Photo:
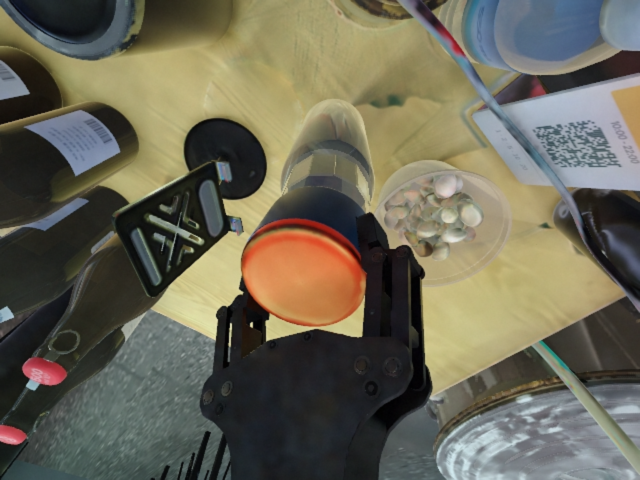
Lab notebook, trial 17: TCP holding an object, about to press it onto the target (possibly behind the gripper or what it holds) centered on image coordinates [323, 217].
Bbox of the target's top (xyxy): [276, 173, 371, 254]

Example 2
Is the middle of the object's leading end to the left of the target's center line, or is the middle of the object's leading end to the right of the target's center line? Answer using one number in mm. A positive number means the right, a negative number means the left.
-1

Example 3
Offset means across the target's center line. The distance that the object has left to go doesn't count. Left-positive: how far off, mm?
1 mm

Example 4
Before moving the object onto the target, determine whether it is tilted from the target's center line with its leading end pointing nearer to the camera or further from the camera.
Further
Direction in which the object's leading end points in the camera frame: [0.20, -0.51, 0.84]
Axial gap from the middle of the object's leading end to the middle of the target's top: 11 mm
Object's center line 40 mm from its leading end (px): (300, 280)
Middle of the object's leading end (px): (318, 237)
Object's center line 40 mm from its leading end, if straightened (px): (312, 285)

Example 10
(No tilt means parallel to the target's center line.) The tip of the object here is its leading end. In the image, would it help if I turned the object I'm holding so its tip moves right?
No

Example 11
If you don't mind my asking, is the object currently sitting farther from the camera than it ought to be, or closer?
farther

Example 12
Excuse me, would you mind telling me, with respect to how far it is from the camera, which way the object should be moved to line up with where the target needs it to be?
Nearer the camera
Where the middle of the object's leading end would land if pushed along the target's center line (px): (320, 226)
